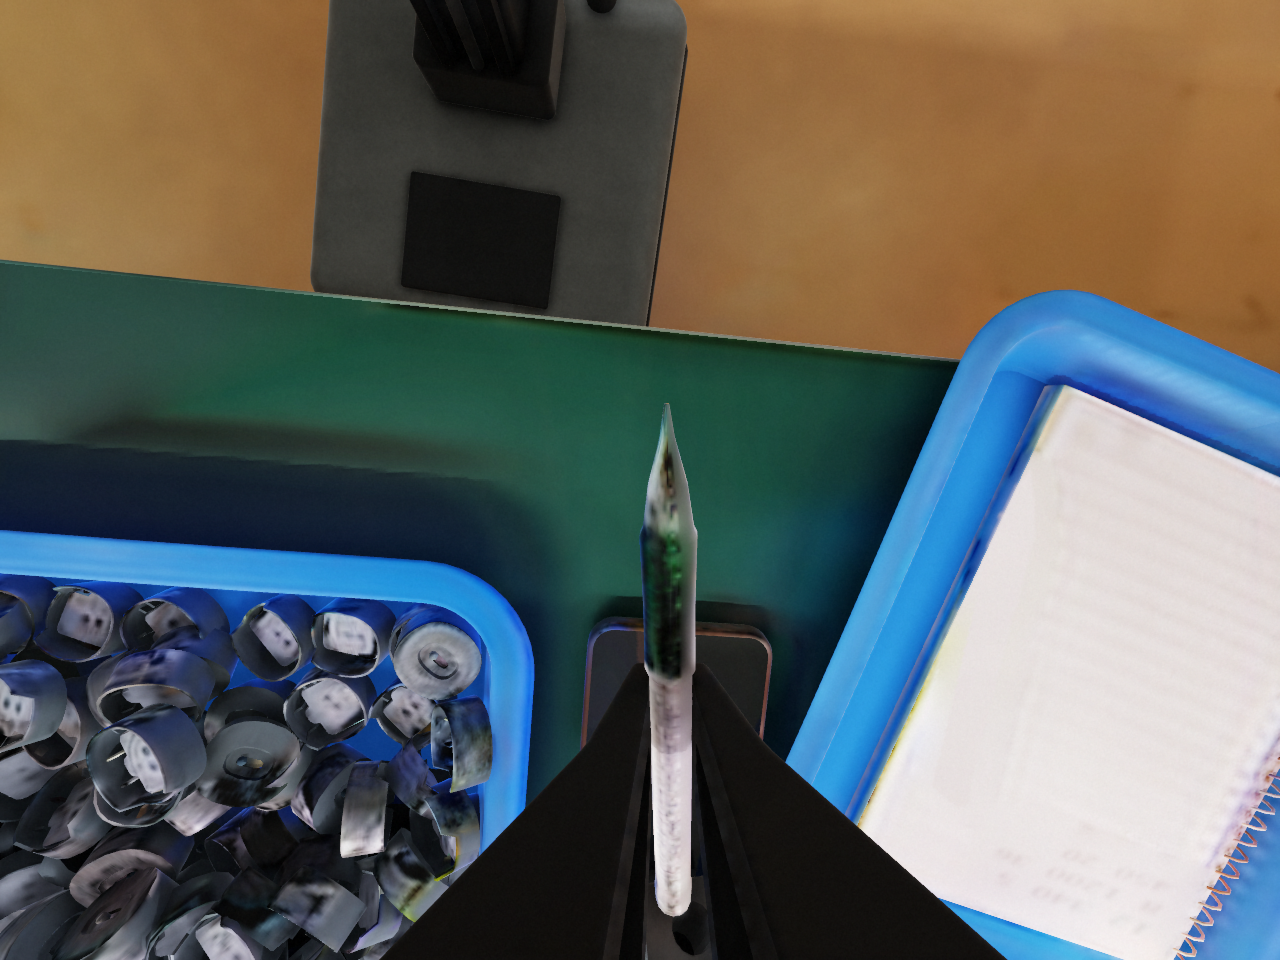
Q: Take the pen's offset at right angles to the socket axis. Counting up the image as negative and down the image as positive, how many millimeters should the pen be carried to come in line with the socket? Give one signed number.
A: +3.8 mm

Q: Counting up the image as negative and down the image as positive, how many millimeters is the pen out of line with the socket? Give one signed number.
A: -3.8 mm

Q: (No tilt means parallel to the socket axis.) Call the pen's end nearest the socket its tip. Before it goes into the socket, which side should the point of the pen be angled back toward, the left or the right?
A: It should be angled back toward the left.

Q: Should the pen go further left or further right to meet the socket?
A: right

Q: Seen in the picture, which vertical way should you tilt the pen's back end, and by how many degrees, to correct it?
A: Down, 12°
